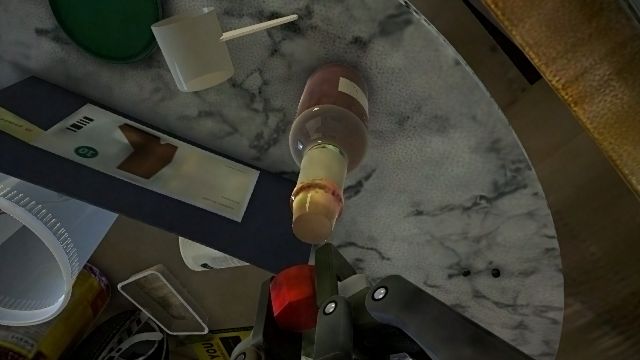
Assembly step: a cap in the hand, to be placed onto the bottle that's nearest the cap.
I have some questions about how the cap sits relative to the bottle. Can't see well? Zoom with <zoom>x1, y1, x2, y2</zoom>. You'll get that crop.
<zoom>220, 190, 370, 340</zoom>
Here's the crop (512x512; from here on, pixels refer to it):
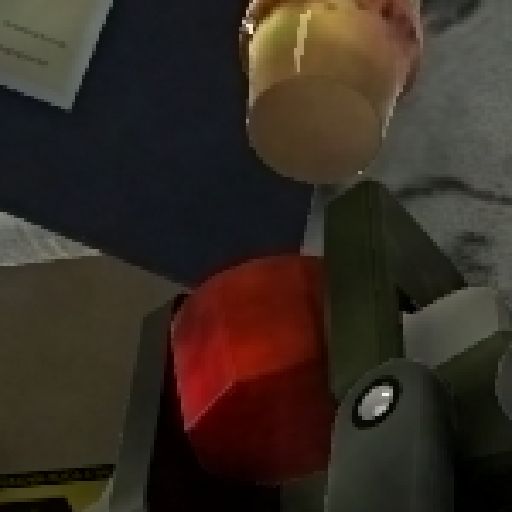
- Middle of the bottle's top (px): (314, 131)
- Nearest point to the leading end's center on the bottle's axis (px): (288, 272)
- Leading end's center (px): (272, 319)
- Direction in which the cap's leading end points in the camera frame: [-0.22, -0.65, 0.72]
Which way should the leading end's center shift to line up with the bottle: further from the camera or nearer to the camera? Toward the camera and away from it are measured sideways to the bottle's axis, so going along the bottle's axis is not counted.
Nearer
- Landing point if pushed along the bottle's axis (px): (299, 175)
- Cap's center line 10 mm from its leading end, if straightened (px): (260, 382)
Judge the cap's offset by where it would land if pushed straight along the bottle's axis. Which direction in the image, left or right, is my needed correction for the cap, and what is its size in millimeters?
Right, 1 mm
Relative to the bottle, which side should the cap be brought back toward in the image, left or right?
Right
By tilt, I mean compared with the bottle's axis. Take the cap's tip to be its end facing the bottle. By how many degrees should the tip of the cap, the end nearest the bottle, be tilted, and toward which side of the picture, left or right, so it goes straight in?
20° to the right
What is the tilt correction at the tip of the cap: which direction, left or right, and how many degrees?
Right, 20°
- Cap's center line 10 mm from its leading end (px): (288, 391)
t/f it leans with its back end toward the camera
false
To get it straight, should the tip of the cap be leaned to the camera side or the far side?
Lean it 8° to the far side.
